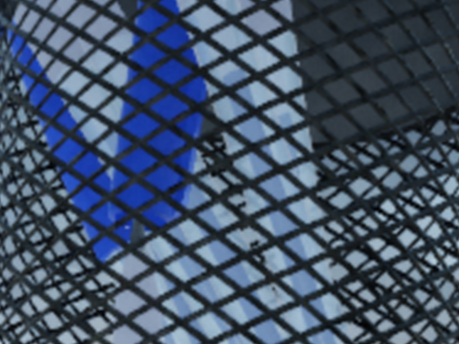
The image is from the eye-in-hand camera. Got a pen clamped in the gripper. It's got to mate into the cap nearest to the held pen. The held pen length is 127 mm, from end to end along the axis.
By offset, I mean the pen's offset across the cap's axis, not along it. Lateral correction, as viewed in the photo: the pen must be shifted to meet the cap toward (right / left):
Right
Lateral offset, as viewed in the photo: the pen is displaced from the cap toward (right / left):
Left
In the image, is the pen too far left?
Yes
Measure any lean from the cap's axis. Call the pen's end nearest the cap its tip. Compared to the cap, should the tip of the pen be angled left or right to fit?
Right.
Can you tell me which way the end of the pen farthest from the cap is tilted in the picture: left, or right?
Right
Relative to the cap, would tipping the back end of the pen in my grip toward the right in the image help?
No
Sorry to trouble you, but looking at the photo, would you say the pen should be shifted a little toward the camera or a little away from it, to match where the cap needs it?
away
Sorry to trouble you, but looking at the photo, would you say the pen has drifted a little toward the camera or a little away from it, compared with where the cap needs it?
toward
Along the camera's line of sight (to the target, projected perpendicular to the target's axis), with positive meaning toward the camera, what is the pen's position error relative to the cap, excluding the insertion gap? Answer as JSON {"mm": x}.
{"mm": 9.4}
